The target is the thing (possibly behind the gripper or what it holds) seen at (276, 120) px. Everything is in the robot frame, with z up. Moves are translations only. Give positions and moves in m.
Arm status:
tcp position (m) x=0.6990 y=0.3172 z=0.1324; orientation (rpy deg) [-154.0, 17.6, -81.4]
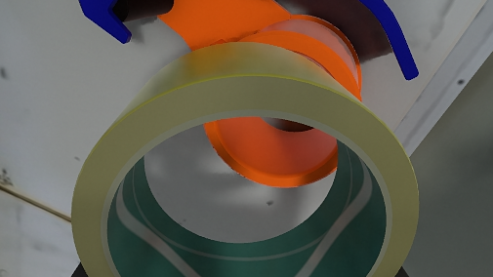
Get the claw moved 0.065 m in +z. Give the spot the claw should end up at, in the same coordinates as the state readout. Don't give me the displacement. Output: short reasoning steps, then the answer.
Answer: Now at x=0.6990 y=0.3172 z=0.1324
Move by x=0.0000 y=0.0000 z=0.0650
x: 0.6990 + 0.0000 = 0.6990
y: 0.3172 + 0.0000 = 0.3172
z: 0.1324 + 0.0650 = 0.1974
Final answer: x=0.6990 y=0.3172 z=0.1974
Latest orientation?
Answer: [-154.0, 17.6, -81.4]
